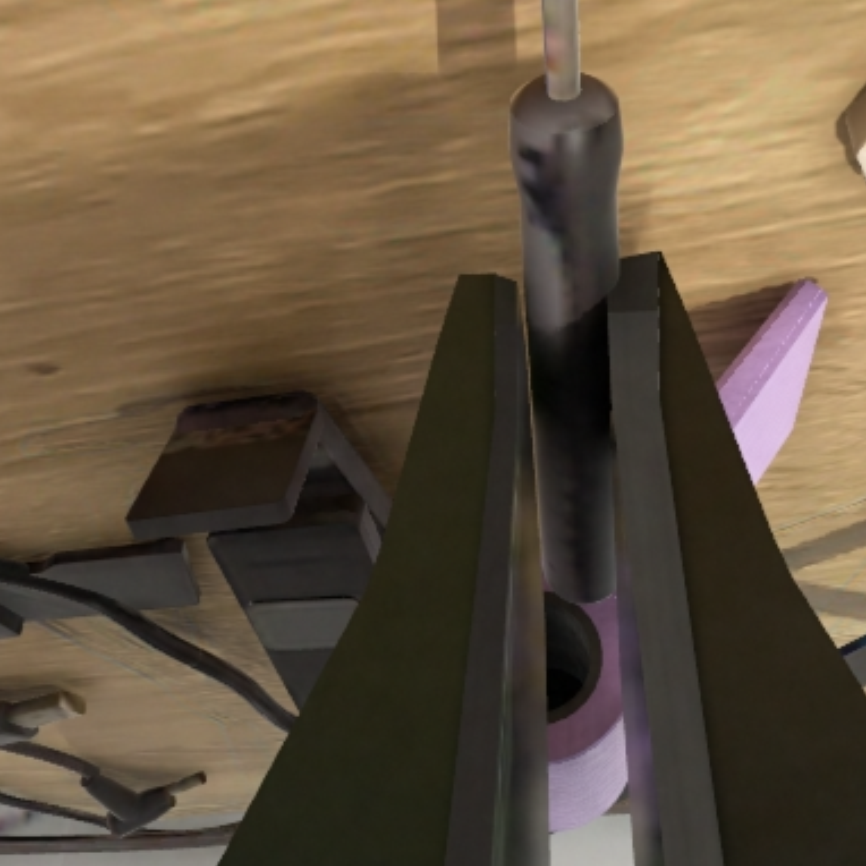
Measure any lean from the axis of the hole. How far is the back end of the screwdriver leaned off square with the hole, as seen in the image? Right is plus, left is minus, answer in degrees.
2°

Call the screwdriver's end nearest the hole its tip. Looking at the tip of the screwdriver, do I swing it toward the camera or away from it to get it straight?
Away

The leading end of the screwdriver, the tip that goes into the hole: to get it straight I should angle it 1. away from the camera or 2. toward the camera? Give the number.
1

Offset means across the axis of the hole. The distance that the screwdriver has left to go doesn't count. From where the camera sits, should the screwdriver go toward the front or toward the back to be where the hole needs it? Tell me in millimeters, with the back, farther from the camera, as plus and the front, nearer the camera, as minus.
-3.2 mm

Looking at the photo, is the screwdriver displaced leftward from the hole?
No
